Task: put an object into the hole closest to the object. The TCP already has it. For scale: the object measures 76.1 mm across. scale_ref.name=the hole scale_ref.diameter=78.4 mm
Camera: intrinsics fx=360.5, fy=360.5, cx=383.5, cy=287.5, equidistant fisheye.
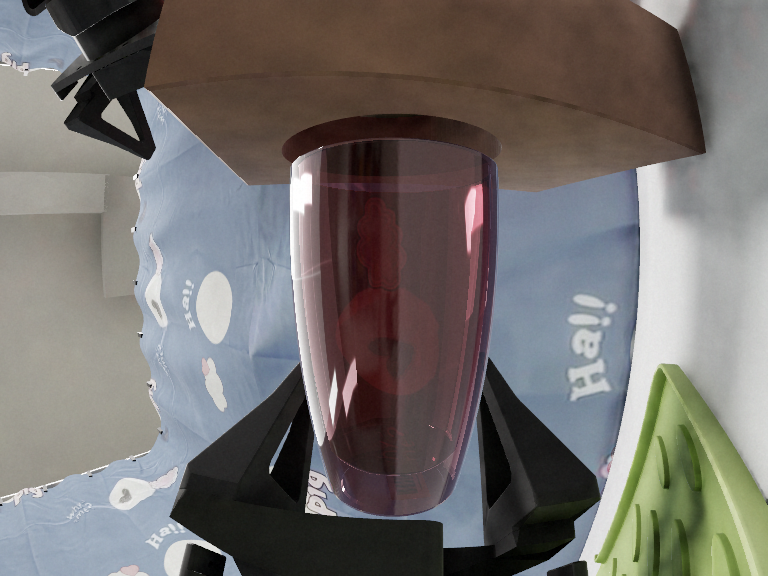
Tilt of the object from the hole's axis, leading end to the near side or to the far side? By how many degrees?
2° to the far side
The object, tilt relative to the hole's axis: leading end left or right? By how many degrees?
1° right
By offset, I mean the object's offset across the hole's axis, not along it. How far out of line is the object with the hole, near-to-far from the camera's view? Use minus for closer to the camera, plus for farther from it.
+4.7 mm
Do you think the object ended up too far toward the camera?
No
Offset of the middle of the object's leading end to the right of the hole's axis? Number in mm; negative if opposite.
0.7
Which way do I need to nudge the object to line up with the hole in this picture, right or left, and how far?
Left, 0.7 mm
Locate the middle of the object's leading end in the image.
(394, 172)
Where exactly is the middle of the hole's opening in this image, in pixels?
(391, 153)
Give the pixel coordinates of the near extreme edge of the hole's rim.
(390, 113)
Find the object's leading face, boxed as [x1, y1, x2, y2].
[290, 136, 497, 193]
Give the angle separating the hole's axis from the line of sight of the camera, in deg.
74
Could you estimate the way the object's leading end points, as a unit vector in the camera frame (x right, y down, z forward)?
[0.00, -1.00, -0.06]
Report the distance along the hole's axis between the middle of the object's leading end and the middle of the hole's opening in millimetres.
6.1 mm
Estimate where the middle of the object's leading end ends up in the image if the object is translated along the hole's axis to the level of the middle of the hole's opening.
(393, 157)
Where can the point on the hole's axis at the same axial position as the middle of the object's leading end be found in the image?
(392, 169)
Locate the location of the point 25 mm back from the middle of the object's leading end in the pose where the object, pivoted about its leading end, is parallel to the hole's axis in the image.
(395, 239)
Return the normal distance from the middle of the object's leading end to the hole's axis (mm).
4.8
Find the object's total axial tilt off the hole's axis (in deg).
2
